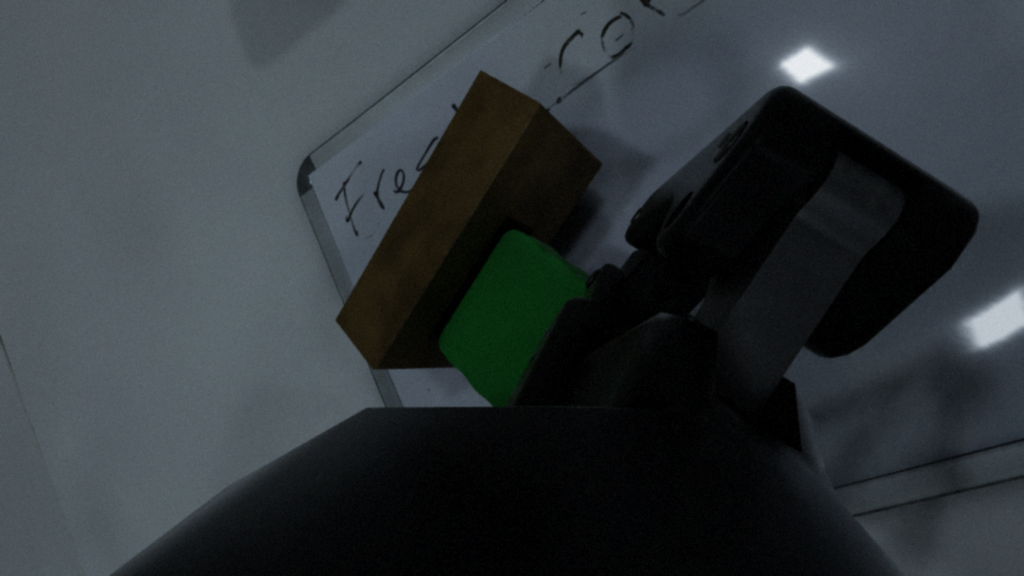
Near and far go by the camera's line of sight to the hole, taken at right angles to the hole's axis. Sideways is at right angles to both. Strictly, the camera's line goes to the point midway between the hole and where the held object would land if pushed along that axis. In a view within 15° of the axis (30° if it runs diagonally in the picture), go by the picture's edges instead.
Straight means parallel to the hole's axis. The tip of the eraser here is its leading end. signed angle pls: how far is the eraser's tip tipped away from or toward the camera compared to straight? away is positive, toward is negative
+4°
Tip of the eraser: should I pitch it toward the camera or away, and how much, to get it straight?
Toward, 4°
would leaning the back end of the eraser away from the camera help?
yes
